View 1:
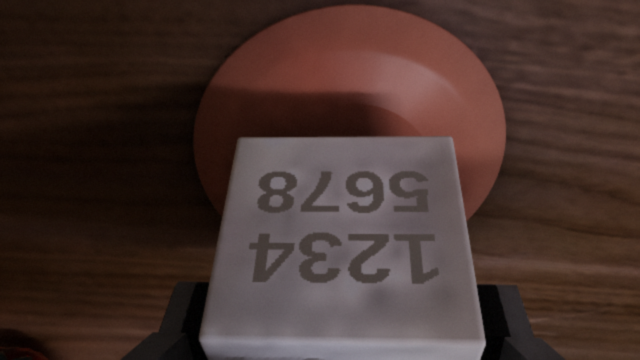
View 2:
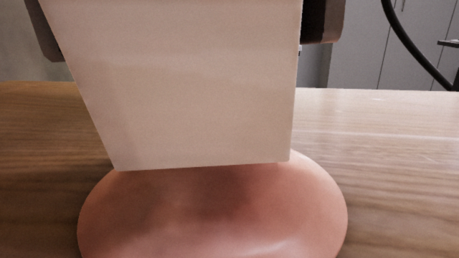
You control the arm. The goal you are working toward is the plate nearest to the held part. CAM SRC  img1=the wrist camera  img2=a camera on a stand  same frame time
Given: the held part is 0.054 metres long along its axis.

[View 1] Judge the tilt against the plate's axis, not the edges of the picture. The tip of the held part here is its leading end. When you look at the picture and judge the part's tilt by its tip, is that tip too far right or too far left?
The tip is too far right.
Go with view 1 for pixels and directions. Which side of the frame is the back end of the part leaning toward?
Left
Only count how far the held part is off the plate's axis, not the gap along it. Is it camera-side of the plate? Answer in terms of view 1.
Yes.
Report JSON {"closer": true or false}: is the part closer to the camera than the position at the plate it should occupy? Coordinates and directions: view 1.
{"closer": true}
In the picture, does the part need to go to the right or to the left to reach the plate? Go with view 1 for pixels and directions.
It needs to go to the right.
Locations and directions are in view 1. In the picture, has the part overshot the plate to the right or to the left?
It has overshot to the left.
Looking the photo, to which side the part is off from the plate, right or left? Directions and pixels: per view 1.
Left
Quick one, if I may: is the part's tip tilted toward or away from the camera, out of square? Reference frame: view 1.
Toward
